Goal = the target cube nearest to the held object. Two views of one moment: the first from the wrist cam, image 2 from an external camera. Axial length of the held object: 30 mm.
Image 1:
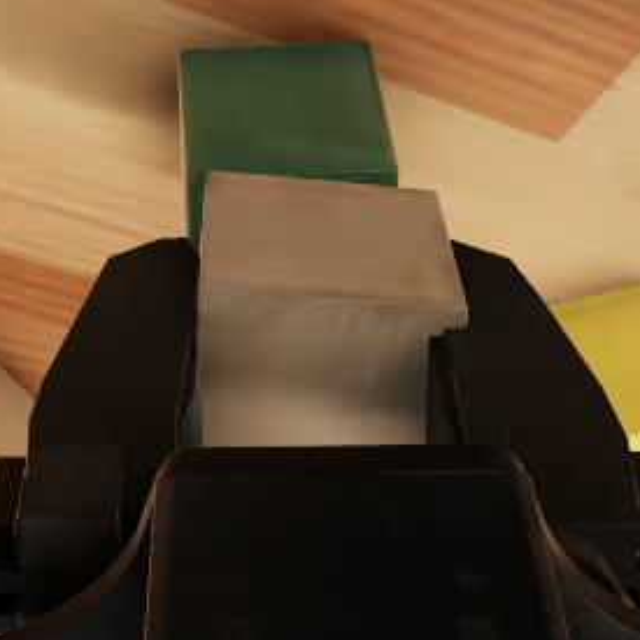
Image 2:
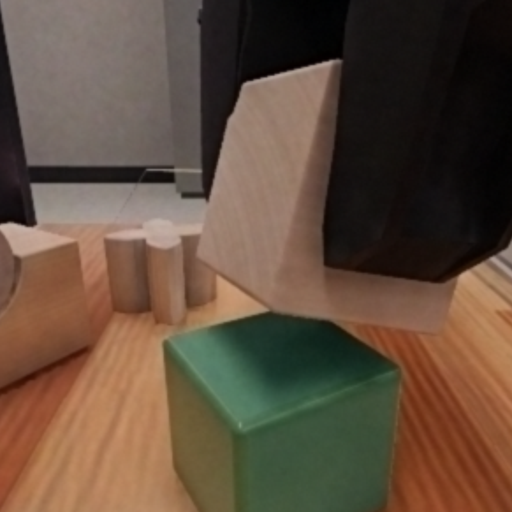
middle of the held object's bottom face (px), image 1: (309,274)
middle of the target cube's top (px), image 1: (291,250)
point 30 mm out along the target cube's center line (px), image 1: (314,430)
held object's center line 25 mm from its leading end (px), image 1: (317,381)
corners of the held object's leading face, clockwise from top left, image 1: (207,167), (437,187), (404,375), (189,356)
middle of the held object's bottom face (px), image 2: (309,296)
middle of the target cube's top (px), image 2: (276,350)
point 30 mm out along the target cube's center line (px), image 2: (278,160)
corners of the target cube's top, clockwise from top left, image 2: (158,335), (303,299), (407,366), (234,430)
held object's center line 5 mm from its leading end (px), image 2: (317,265)
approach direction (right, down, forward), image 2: [-0.01, 0.93, 0.36]
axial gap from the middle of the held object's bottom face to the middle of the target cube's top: 8.8 mm
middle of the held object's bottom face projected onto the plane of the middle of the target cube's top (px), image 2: (307,346)
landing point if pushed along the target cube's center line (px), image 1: (302,226)

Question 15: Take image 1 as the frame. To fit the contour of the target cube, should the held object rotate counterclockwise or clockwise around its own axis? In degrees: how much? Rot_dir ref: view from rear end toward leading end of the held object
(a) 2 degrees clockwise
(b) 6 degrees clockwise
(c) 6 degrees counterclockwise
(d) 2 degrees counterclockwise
c

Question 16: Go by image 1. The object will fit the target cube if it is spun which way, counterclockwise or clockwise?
counterclockwise

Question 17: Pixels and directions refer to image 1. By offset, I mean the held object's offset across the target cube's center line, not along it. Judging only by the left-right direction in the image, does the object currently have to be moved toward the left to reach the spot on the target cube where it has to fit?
Yes

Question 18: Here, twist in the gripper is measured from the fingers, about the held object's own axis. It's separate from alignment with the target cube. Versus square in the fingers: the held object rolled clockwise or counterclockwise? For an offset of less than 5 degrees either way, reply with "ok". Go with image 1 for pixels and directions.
clockwise

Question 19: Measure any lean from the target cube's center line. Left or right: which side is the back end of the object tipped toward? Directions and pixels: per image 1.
Left

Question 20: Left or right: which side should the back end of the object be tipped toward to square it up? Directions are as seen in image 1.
Right

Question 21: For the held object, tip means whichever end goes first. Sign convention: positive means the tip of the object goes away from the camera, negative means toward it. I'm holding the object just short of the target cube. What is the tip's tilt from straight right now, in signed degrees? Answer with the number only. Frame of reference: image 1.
20

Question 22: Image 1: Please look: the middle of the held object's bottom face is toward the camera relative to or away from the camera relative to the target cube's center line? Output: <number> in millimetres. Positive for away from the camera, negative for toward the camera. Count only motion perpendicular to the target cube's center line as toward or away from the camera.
-4.8

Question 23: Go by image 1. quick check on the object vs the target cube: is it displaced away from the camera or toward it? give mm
toward the camera, 4.8 mm
